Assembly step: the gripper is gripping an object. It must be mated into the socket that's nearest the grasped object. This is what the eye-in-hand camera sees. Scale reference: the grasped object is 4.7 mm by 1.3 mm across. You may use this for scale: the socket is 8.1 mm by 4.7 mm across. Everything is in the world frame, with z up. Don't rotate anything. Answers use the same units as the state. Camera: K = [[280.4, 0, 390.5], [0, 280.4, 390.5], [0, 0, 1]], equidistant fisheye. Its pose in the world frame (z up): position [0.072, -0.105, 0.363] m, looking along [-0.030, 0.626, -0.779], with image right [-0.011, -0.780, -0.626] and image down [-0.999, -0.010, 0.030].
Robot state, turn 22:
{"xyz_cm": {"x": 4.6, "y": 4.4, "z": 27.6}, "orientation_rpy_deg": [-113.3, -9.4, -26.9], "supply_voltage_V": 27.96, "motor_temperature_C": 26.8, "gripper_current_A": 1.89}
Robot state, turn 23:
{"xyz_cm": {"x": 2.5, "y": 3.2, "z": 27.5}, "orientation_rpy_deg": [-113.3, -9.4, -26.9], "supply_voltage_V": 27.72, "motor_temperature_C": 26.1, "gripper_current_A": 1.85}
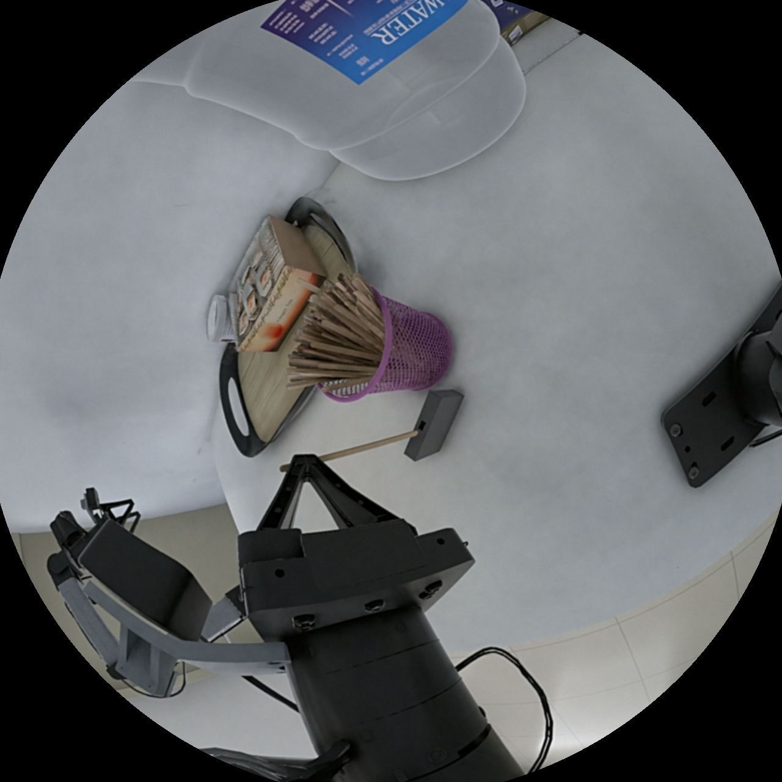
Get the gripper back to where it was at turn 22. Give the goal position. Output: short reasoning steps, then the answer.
Now at {"x": 2.5, "y": 3.2, "z": 27.5}
Move by {"x": 2.1, "y": 1.2, "z": 0.1}
x: 2.5 + 2.1 = 4.6
y: 3.2 + 1.2 = 4.4
z: 27.5 + 0.1 = 27.6
=> {"x": 4.6, "y": 4.4, "z": 27.6}
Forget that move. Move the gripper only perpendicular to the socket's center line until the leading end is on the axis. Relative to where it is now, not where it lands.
{"x": 0.4, "y": 0.3, "z": 0.0}
